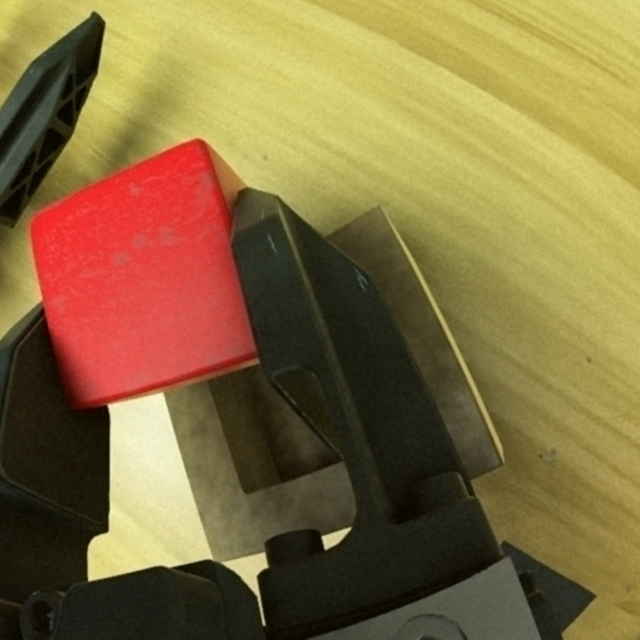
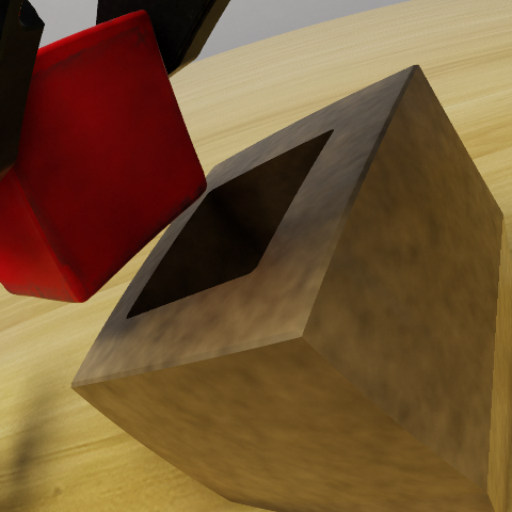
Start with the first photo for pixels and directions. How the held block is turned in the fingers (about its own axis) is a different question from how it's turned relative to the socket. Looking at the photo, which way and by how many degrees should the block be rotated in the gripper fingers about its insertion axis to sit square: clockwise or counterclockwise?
counterclockwise, 5°
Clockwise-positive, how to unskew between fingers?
-5°
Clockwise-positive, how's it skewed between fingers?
+5°
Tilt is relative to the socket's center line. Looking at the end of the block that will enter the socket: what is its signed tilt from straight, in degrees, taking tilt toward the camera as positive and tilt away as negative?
-15°
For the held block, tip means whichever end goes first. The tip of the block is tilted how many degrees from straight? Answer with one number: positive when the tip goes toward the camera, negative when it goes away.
-15°
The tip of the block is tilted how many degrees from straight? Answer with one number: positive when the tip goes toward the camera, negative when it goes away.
-15°
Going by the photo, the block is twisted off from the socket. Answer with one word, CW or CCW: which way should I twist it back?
CCW
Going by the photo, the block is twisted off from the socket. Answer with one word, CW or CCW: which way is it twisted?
CW
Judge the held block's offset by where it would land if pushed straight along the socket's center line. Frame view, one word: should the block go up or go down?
down
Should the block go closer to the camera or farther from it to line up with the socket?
Closer
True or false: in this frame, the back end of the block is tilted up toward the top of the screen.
False
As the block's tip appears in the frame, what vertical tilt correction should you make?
Tip tilted down
